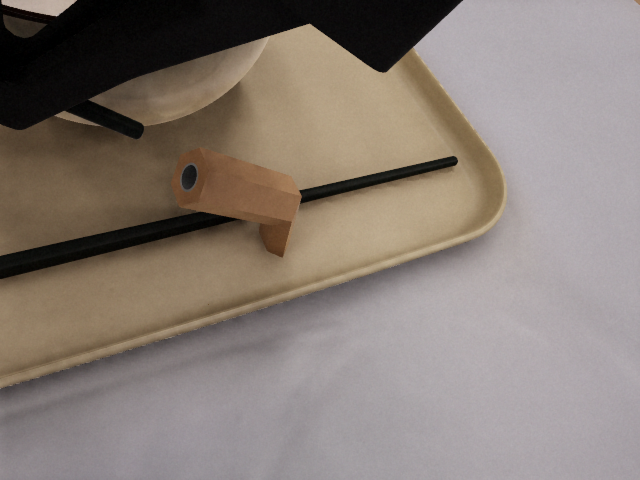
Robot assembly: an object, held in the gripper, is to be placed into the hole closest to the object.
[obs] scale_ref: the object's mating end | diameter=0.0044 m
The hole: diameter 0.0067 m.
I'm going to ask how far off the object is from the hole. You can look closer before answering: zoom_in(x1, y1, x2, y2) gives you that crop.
zoom_in(50, 30, 220, 200)
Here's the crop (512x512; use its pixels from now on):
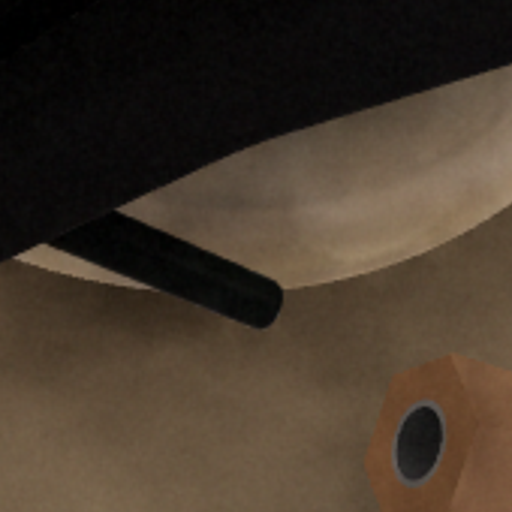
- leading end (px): [275, 309]
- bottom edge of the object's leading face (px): [266, 334]
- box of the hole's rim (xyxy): [396, 406, 441, 480]
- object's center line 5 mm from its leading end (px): [216, 284]
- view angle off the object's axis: 72°
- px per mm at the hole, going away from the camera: 6.6

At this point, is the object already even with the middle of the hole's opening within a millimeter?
no
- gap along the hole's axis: 1.44 cm
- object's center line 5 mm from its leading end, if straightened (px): [218, 291]
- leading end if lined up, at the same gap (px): [270, 405]
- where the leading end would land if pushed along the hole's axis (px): [422, 355]

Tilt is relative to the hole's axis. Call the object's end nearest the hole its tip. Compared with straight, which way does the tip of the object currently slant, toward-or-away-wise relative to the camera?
Toward the camera

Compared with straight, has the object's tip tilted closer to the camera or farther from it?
Closer to the camera.

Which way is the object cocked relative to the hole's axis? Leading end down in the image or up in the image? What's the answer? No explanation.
down

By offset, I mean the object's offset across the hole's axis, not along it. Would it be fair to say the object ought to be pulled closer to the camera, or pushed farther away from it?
pulled
